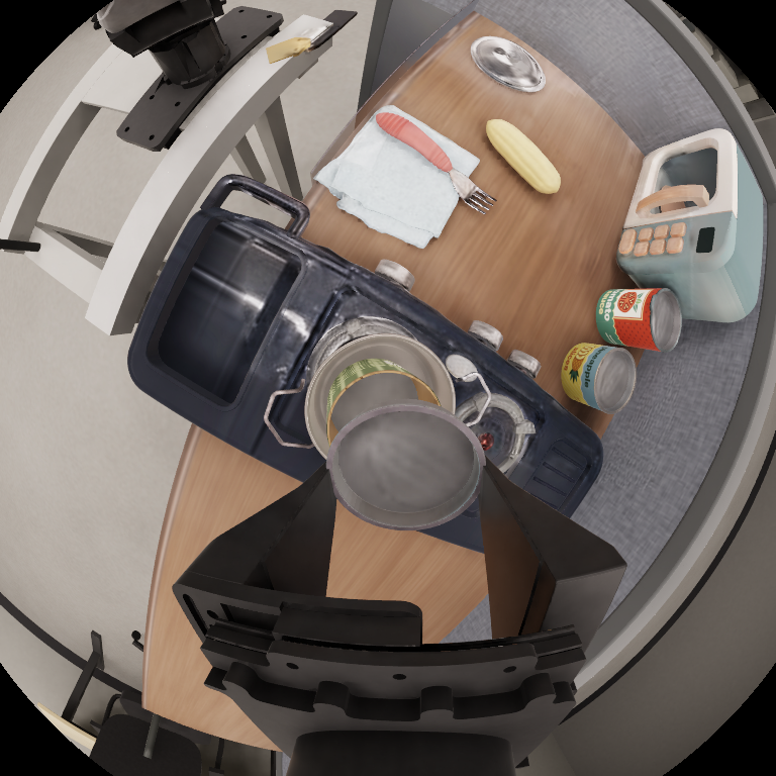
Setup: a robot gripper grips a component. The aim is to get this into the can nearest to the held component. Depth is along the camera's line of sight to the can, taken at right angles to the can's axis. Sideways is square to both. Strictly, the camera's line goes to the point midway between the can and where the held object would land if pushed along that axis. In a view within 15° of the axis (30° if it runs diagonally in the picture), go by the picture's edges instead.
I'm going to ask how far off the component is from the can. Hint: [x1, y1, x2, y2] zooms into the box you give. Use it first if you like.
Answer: [300, 300, 570, 570]
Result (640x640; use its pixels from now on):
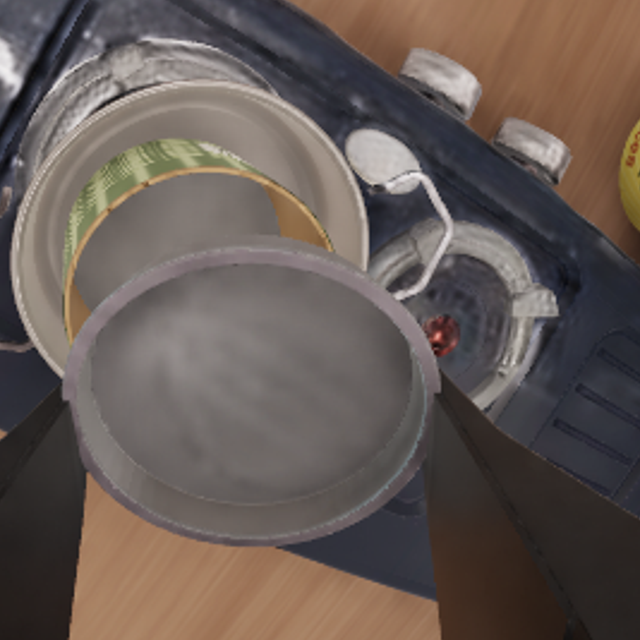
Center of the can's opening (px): [205, 306]
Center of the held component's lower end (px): [251, 382]
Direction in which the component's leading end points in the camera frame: [0.06, -0.39, 0.92]
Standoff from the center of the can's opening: 38.0 mm
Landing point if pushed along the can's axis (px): [215, 312]
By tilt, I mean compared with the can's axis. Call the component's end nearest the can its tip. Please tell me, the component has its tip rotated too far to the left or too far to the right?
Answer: Too far to the right.
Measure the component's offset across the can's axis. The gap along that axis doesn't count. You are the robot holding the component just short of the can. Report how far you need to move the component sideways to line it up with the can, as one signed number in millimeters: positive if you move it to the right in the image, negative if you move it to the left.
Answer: -1.4 mm
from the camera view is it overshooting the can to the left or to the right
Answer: to the right
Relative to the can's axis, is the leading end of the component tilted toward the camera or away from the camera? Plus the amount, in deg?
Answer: Toward, 5.2°
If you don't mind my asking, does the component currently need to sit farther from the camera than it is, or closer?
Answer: closer
